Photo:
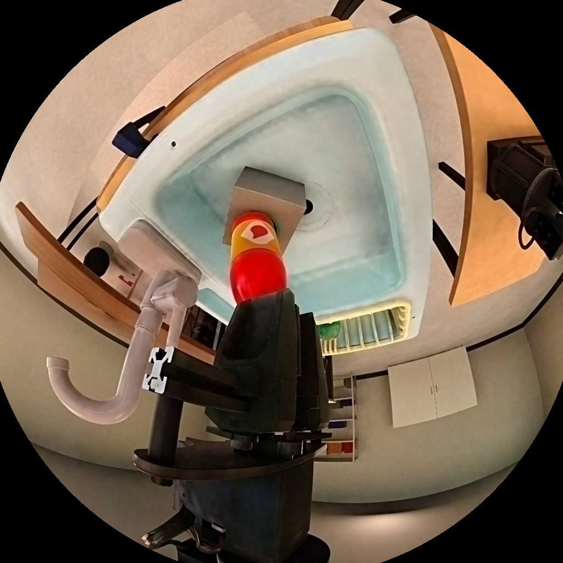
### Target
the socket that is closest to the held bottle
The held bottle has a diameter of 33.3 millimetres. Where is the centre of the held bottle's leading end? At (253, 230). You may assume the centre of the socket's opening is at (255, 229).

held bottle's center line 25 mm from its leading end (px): (254, 248)
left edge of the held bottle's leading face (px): (232, 227)
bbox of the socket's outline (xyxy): [235, 212, 276, 245]
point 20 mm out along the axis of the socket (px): (252, 246)
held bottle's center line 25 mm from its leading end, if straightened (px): (247, 251)
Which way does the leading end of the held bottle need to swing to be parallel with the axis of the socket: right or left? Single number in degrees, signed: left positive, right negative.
-9.9
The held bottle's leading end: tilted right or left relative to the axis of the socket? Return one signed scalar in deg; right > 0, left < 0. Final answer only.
-9.9
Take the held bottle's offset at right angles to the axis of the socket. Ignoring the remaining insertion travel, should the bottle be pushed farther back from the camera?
Yes.
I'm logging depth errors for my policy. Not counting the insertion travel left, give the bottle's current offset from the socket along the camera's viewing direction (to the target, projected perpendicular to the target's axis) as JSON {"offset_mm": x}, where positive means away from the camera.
{"offset_mm": -2.9}
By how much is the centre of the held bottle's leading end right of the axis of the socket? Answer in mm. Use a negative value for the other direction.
-2.1
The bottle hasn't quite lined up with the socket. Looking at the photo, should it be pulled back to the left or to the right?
It should be pulled back to the right.
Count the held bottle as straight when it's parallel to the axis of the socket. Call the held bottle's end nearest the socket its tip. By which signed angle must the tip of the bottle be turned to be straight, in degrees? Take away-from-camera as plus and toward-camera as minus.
-10.3°
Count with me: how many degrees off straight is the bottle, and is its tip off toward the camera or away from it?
10.3 degrees, away from the camera.
